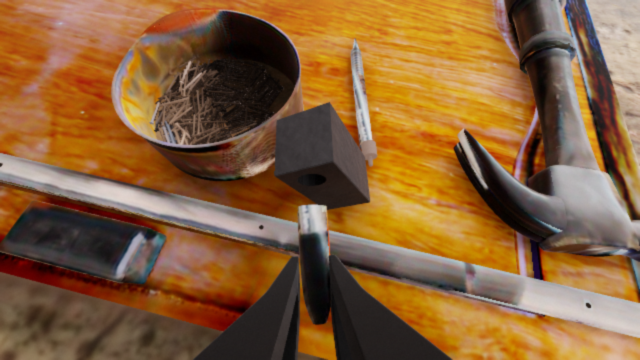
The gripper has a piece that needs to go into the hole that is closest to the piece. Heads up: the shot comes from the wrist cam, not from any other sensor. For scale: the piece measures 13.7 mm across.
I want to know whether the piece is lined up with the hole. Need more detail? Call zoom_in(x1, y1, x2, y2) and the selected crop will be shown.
zoom_in(190, 120, 410, 340)
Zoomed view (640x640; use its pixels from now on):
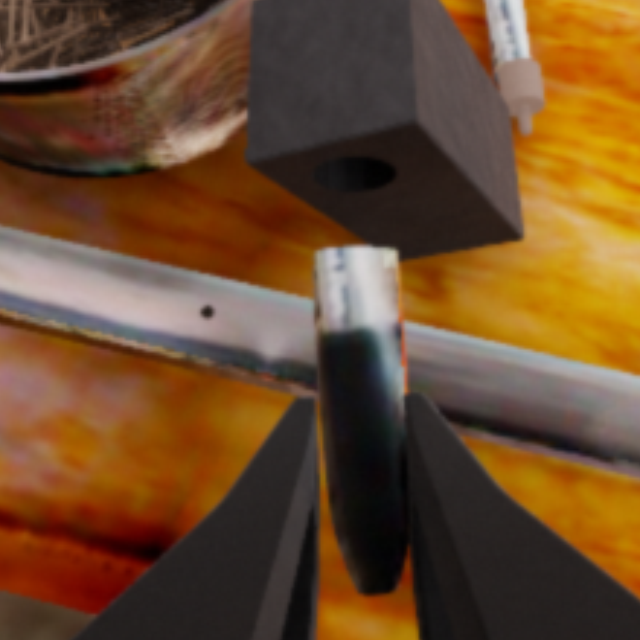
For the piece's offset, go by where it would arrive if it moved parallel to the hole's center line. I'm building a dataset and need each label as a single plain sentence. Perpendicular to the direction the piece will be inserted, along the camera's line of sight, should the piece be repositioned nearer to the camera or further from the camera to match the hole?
It should be repositioned further from the camera.
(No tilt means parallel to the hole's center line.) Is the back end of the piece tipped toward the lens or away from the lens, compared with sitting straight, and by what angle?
Away from the lens, 10°
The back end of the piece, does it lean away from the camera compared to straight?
Yes
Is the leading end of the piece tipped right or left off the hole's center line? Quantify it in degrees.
left, 1°
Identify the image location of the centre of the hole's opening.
[354, 175]
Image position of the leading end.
[355, 251]
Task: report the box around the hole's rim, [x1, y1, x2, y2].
[311, 156, 396, 191]
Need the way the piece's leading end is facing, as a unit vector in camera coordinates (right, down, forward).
[-0.05, -0.97, 0.24]
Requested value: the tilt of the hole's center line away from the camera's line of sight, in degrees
66°
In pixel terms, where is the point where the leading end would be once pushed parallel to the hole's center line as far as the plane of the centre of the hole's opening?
[353, 168]
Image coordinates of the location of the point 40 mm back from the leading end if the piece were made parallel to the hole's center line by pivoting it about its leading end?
[362, 532]
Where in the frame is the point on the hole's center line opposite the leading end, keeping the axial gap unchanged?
[356, 256]
